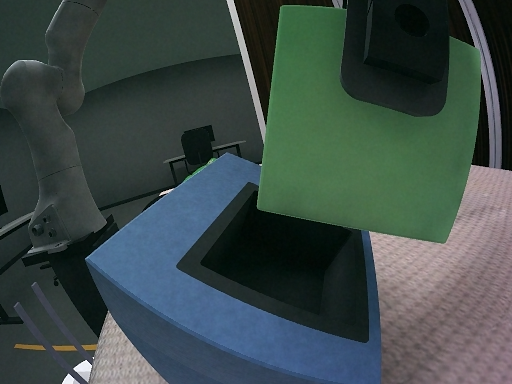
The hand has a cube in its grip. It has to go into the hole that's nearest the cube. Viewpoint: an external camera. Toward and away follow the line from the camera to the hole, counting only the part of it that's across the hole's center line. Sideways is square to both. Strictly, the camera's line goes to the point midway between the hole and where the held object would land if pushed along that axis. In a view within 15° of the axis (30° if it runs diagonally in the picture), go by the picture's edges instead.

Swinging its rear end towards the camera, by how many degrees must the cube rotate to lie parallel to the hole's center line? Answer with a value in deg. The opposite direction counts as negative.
6

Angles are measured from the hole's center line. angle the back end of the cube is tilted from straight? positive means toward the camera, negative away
-6°

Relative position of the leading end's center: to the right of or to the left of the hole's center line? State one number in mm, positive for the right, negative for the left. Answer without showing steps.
8

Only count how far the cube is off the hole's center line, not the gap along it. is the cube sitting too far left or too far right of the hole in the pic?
too far right
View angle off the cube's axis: 74 deg
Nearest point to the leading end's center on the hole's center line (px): (325, 191)
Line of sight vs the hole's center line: 51 deg
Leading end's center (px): (350, 197)
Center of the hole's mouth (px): (296, 246)

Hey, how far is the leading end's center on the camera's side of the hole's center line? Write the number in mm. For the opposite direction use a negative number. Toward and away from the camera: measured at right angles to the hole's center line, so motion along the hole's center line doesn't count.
-6

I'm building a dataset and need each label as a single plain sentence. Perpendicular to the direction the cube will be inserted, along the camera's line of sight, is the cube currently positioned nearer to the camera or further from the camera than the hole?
It is positioned further from the camera.

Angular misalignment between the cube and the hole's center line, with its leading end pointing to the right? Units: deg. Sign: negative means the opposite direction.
16
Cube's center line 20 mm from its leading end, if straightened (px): (378, 143)
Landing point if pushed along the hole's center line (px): (319, 248)

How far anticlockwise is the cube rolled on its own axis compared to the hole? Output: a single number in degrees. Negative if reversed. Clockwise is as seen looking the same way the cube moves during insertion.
-1
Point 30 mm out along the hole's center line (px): (332, 176)
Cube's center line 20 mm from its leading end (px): (361, 137)
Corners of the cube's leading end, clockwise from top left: (289, 169), (396, 189), (446, 245), (255, 210)
